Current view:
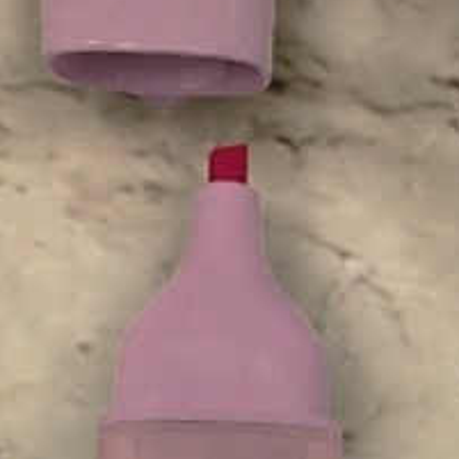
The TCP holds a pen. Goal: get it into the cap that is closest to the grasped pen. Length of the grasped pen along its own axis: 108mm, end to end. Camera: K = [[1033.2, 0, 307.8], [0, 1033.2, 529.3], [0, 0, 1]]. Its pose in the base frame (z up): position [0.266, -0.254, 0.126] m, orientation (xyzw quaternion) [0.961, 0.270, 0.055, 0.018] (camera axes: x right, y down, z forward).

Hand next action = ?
Tilt the pen's rear end 12° away from the camera, pivoting on its leading end. Shift the pen 7 mm left and 2 mm away from the camera. Then push it straight in.

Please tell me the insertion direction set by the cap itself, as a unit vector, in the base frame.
[-0.50, 0.86, 0.05]

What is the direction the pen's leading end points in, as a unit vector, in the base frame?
[-0.49, 0.86, -0.16]
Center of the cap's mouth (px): (159, 74)
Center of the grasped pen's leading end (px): (229, 142)
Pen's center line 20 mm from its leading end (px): (224, 327)
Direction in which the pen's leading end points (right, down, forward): [0.02, -1.00, 0.10]
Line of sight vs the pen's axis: 64°
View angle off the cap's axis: 73°
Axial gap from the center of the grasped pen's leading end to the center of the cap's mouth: 7 mm
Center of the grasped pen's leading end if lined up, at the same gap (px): (159, 144)
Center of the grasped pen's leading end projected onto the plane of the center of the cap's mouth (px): (230, 71)
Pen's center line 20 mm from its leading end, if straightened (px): (226, 334)
